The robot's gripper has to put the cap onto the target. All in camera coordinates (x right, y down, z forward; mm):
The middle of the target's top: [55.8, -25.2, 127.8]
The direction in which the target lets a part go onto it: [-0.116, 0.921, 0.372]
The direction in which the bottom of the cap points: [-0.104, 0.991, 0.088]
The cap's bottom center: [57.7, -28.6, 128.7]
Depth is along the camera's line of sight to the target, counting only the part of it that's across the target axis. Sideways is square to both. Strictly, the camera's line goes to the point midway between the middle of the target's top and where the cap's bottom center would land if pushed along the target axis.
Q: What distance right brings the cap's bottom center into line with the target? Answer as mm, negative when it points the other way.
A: -0.5

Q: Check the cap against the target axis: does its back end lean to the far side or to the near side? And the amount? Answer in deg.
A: 15.2 degrees to the far side

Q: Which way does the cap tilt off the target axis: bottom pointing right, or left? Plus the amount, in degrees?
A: 7.3 degrees right

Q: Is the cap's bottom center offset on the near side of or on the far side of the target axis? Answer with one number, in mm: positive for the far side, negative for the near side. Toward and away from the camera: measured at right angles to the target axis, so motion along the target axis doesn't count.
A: 2.6
